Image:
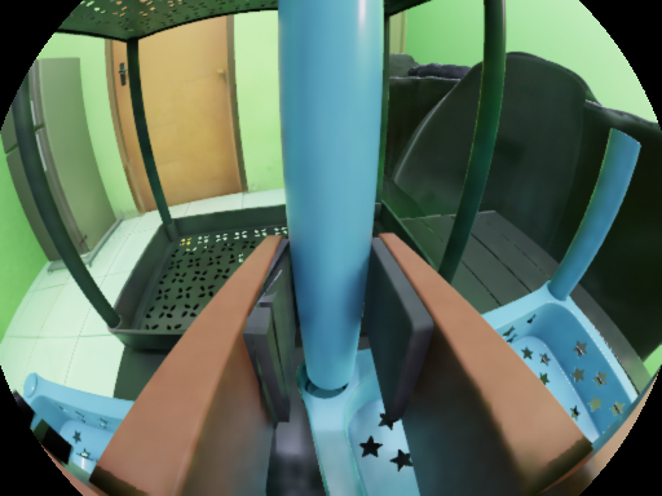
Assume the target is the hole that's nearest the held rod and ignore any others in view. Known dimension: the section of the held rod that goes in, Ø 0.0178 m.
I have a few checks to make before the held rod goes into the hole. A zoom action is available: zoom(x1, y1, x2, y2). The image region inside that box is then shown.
zoom(180, 220, 380, 420)
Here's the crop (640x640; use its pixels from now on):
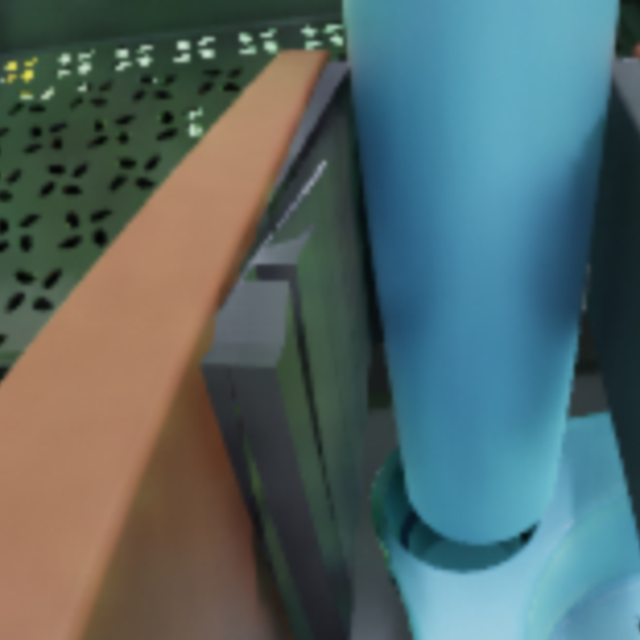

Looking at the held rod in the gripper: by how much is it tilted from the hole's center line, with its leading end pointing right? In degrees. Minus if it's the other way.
0

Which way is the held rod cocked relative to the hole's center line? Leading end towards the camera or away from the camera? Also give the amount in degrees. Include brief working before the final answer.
If it were straight, the held rod would be seen about 24° from end-on
It's seen about 32° from end-on
Its rear end leans 32 - 24 = 8° away from the camera, so its leading end points towards the camera
Final answer: towards, 8°

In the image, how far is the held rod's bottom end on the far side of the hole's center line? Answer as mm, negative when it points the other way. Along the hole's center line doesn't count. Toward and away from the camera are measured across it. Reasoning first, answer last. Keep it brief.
Leading end at (480, 486), hole at (463, 499)
Gap along the axis ≈ 3.7 mm
Pushed straight in, it lands at (480, 497)
Its miss has a component of 2.3 px away from the camera
Scale that way ≈ 7.09 px/mm
Offset = 2.3 / 7.09 = 0.3 mm
Final answer: 0.3
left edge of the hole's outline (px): (385, 499)
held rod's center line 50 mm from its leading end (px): (480, 138)
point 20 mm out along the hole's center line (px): (460, 427)
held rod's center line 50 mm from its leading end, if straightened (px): (484, 197)
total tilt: 8°
